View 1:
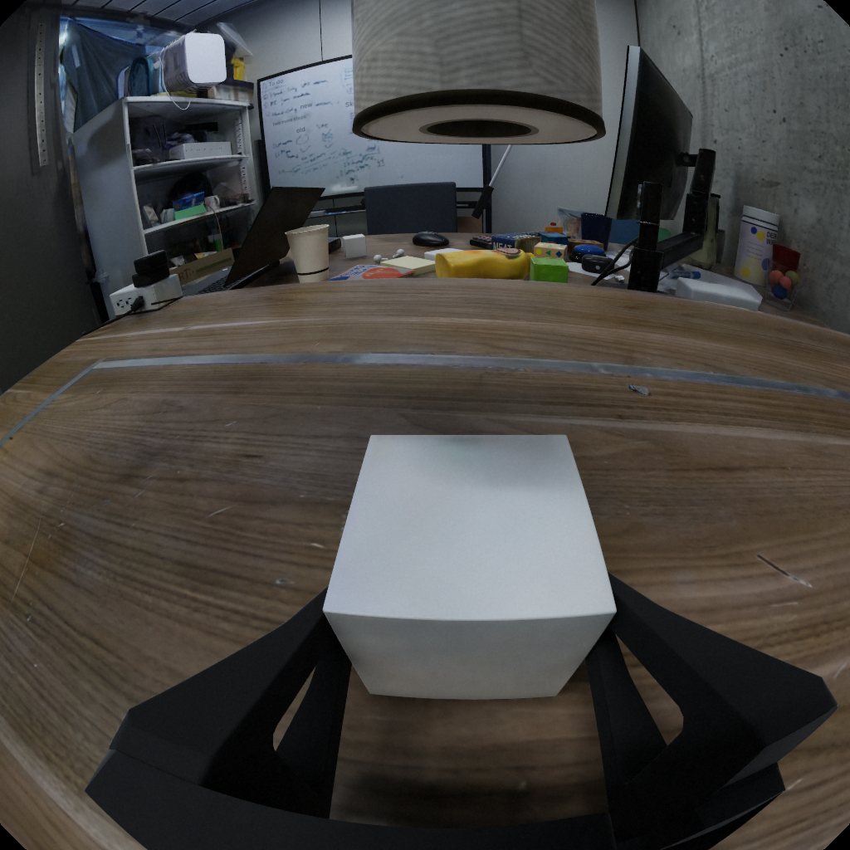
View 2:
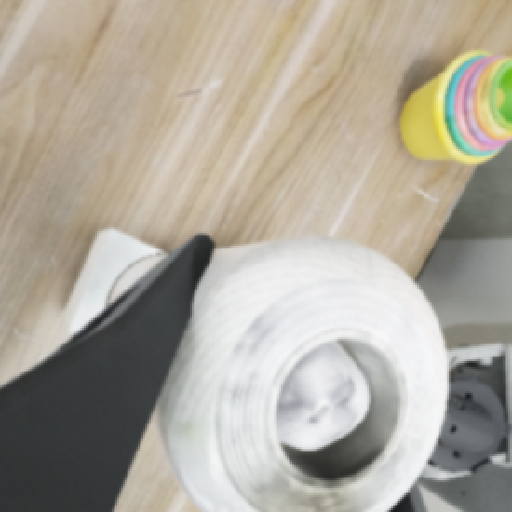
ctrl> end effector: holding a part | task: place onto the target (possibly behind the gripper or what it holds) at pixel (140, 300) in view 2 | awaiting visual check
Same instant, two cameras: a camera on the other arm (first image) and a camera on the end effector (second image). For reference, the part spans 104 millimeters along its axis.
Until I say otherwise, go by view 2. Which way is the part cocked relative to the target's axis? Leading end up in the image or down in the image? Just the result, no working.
down
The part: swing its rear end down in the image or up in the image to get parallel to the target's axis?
down
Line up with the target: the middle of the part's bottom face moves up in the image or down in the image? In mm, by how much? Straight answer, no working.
down, 6.4 mm
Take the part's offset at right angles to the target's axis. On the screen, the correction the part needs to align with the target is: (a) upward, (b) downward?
(b) downward
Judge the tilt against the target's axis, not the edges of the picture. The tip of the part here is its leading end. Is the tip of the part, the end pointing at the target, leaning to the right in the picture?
Yes
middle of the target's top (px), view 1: [470, 508]
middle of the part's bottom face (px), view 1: [479, 129]
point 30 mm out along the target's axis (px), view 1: [473, 413]
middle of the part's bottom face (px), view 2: [166, 314]
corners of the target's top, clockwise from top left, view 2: [111, 227], [207, 272], [166, 367], [66, 331]
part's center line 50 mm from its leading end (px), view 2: [210, 338]
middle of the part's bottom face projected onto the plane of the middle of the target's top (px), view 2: [125, 290]
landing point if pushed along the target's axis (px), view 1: [477, 479]
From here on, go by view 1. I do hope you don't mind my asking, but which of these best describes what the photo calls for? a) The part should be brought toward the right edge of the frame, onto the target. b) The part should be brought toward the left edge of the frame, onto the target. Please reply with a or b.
b
